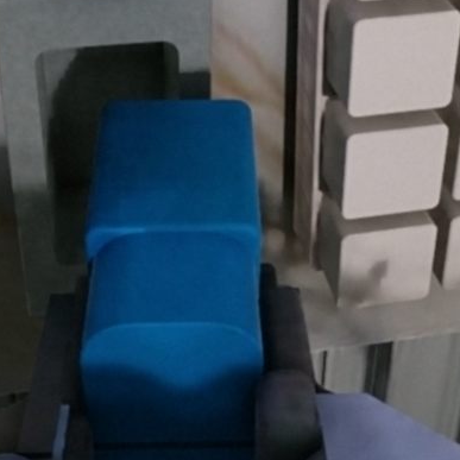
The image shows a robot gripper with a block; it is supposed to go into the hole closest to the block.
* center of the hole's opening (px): (113, 160)
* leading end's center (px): (178, 212)
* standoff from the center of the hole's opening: 2.1 cm
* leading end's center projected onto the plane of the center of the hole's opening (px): (167, 158)
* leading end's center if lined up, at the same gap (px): (119, 215)
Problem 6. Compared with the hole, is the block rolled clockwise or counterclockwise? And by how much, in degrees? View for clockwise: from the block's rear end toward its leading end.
1° counterclockwise
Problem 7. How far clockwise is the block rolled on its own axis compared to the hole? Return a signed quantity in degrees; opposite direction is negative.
-1
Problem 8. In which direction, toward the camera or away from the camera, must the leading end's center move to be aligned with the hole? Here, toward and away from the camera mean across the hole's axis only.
toward
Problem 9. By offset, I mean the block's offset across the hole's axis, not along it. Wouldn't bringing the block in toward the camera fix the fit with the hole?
Yes
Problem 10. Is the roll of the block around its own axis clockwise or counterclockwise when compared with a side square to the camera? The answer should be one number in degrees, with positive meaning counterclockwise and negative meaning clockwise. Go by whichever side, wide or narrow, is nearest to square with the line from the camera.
2
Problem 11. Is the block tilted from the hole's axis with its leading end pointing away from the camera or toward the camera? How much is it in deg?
3° toward
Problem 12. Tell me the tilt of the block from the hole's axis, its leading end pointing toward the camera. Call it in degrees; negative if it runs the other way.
3
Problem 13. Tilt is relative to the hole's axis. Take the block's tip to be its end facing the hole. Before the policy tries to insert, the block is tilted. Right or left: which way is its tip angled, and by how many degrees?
Right, 9 degrees
